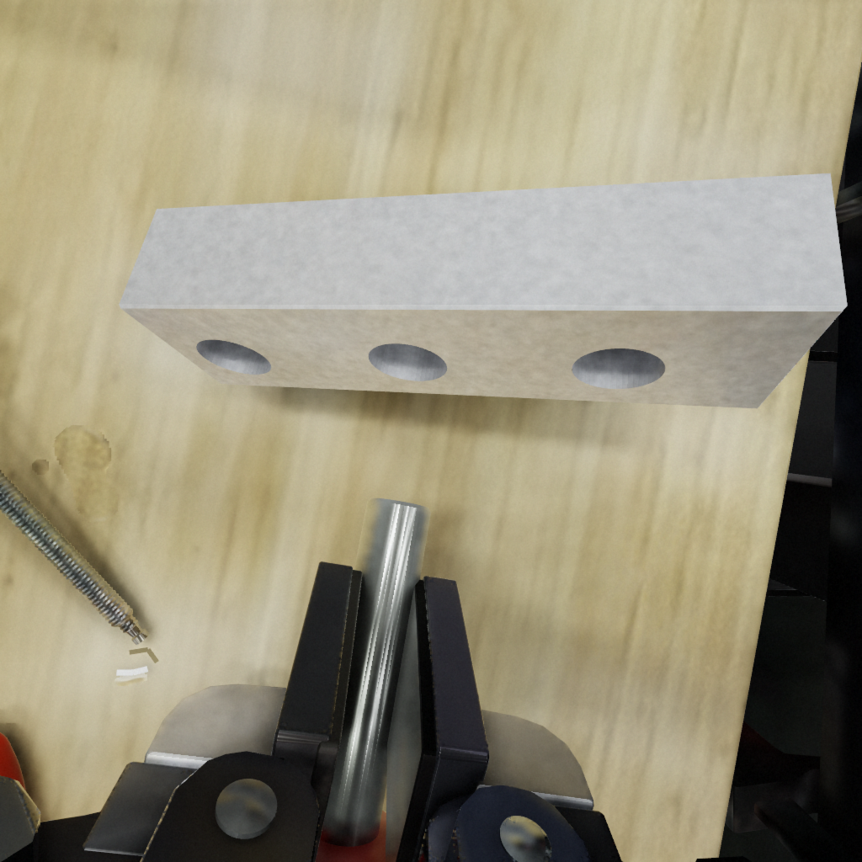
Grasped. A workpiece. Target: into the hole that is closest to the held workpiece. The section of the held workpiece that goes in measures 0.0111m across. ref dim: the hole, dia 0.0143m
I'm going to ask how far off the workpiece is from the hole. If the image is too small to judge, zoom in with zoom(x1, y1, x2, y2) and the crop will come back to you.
zoom(180, 220, 690, 730)
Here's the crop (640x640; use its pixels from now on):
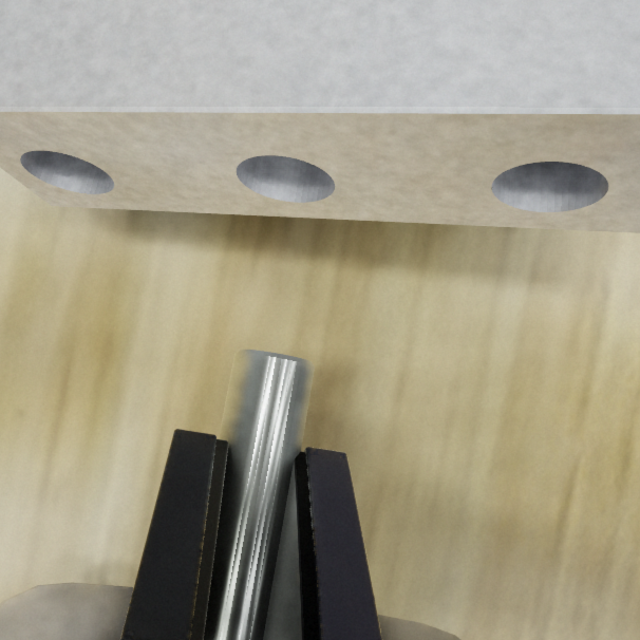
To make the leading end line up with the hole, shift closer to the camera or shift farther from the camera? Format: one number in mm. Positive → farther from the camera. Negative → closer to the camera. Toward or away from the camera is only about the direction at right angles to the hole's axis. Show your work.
Leading end at (275, 356), hole at (285, 180)
Gap along the axis ≈ 24.5 mm
Pushed straight in, it lands at (302, 194)
Its miss has a component of 11.1 px farther from the camera
Scale that way ≈ 2.95 px/mm
Offset = 11.1 / 2.95 = 3.8 mm
=> -3.8
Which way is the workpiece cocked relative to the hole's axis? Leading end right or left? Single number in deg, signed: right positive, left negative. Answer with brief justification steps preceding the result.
Leading end at (275, 356)
30 mm back along its center line: (233, 591)
If it were straight, that would be at (234, 596)
The difference has a component of 1.4 px left
At about 8.06 px/mm, that's 1.4 / 8.06 = 0.2 mm
Its rear end leans asin(0.2 / 30) = 0° that way
=> 0
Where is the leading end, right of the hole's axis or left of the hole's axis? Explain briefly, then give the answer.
Leading end at (275, 356), hole at (285, 180)
Gap along the axis ≈ 24.5 mm
Pushed straight in, it lands at (302, 194)
Its miss has a component of 19.6 px right
Scale that way ≈ 6.86 px/mm
Offset = 19.6 / 6.86 = 2.9 mm
=> Right
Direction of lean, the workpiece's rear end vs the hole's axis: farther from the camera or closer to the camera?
Farther
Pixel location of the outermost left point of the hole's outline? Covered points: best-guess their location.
(236, 171)
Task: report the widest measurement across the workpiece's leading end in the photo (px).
81 px
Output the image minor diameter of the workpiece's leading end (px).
7 px
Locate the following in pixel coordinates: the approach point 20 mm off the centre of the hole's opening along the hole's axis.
(261, 314)
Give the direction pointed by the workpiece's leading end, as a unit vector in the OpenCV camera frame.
[0.16, -0.96, 0.22]
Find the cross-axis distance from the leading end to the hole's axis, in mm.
4.7 mm
